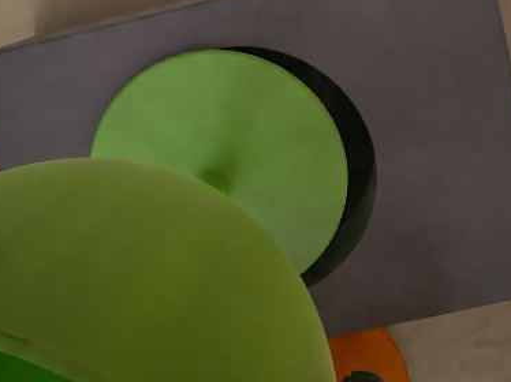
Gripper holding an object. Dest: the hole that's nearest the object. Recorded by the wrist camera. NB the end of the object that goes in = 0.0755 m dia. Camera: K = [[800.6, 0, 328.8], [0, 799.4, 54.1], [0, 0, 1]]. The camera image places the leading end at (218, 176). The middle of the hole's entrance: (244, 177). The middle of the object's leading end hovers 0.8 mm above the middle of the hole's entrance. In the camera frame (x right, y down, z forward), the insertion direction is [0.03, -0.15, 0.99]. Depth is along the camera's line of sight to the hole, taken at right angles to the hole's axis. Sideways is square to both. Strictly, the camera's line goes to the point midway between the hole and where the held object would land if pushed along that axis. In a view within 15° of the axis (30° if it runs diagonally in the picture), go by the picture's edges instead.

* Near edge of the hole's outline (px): (304, 61)
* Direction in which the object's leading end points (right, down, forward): [0.04, -0.15, 0.99]
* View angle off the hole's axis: 19°
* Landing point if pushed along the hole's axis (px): (219, 176)
